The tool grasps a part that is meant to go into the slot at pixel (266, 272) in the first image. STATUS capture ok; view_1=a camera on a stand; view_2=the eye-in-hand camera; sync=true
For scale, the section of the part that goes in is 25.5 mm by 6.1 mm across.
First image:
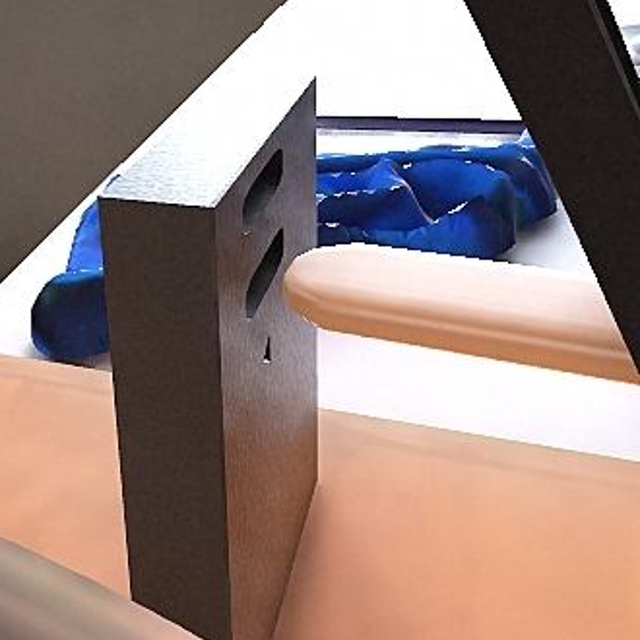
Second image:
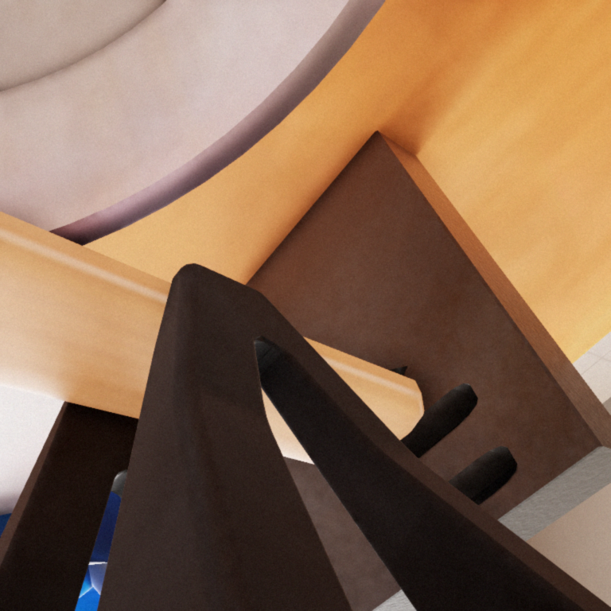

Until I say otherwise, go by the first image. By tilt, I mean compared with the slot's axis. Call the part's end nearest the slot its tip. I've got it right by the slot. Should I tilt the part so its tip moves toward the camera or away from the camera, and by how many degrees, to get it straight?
Tip toward the camera, 4°

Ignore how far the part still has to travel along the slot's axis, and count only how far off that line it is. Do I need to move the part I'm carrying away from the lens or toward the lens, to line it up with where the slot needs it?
I need to move it toward the lens.

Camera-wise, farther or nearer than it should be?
Farther
